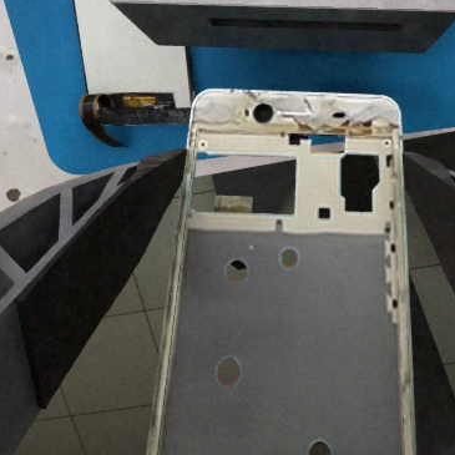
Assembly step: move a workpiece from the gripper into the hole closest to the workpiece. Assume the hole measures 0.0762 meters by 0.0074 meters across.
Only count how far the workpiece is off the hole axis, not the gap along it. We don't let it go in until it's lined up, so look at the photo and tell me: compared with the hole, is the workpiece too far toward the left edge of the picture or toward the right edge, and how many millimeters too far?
Toward the left edge, 2 mm

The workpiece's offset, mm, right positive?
-2 mm

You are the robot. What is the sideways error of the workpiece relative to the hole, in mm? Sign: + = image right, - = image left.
-2 mm

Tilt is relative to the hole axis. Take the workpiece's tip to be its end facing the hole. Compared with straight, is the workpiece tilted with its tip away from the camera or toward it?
It's tilted with its tip toward the camera.

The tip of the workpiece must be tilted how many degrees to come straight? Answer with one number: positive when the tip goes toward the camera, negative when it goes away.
-3°
